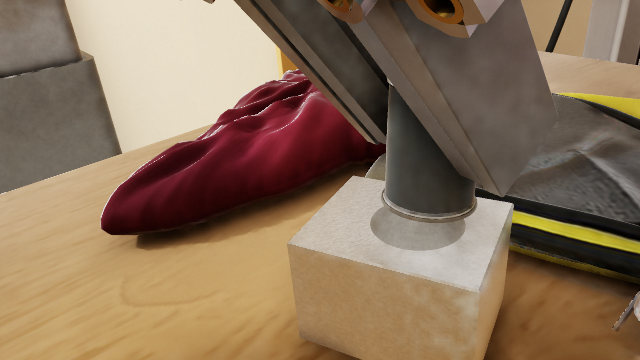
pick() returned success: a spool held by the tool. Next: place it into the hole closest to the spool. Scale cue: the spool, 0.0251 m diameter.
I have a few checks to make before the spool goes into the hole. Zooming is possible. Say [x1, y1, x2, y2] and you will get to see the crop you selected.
[320, 120, 510, 310]
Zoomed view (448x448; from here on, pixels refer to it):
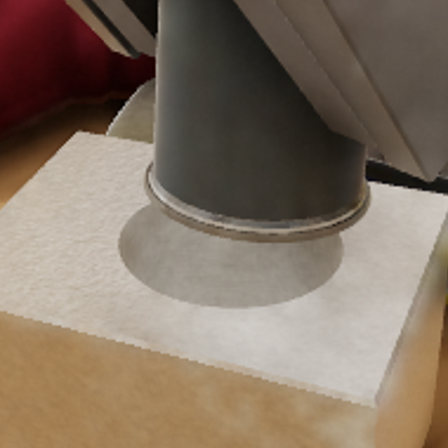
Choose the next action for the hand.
Tilt the spool's back end 2.9° to the left and 3.4° nearer to the camera, pivoting on its bottom. Move the spool 2.9 mm to the left and 2.6 mm further from the camera. Then push it straight in.
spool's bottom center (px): [255, 187]
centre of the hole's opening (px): [228, 242]
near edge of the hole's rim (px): [226, 308]
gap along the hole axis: 9.2 mm
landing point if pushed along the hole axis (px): [253, 255]
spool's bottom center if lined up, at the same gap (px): [229, 175]
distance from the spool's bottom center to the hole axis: 3.9 mm
